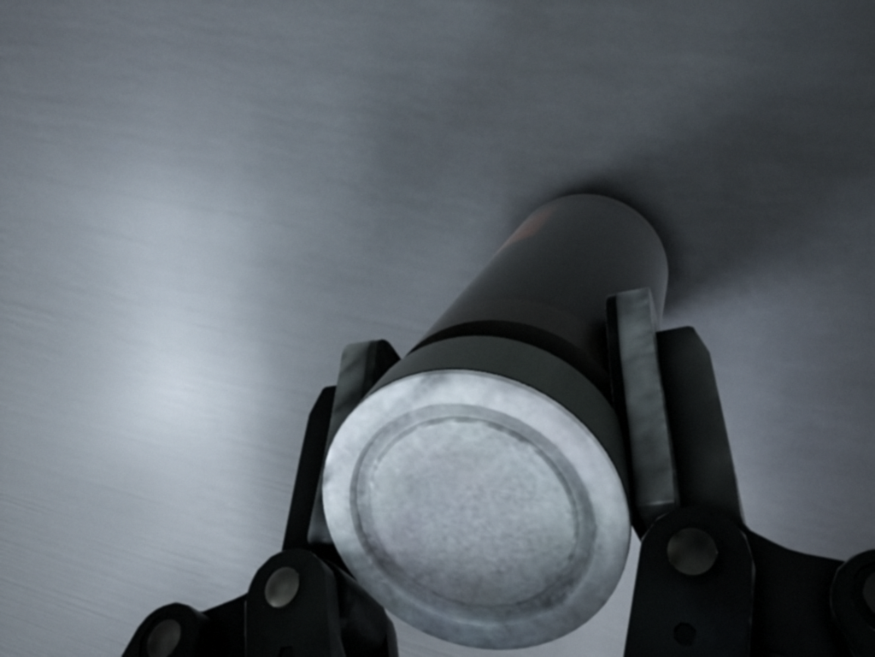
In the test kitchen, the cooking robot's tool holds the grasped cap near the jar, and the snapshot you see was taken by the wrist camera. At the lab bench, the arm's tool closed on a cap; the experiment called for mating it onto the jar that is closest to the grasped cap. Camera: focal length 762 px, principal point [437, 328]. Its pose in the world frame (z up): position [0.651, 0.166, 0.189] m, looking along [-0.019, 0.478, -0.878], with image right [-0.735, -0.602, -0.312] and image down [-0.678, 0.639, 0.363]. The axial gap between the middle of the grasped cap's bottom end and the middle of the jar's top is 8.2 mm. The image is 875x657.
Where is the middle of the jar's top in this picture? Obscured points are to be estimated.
[504, 444]
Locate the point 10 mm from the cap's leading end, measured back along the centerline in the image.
[473, 507]
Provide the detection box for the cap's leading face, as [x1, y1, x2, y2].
[357, 335, 634, 589]
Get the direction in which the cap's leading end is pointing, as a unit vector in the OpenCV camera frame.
[0.27, -0.32, 0.91]
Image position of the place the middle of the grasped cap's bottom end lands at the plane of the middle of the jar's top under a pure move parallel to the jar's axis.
[502, 441]
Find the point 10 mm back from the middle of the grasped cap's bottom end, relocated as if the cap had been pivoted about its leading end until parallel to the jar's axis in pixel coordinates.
[469, 510]
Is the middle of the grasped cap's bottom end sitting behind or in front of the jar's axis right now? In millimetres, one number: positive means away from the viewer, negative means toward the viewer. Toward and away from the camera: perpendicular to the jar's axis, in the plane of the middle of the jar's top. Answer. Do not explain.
0
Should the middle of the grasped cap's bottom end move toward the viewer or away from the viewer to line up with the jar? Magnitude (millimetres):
0 mm
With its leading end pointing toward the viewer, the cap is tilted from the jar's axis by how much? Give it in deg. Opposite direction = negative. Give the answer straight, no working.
-4
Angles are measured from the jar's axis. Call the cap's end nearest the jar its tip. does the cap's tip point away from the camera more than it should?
yes
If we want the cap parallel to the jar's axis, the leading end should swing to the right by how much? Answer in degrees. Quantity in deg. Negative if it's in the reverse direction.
1
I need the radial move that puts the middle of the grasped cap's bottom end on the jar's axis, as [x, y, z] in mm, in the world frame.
[-0.5, 0.1, 0.0]
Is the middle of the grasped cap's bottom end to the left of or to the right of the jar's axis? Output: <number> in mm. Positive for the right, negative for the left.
0
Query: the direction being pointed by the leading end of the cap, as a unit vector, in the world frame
[0.00, 0.07, -1.00]
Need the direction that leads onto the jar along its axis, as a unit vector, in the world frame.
[0.00, 0.00, -1.00]
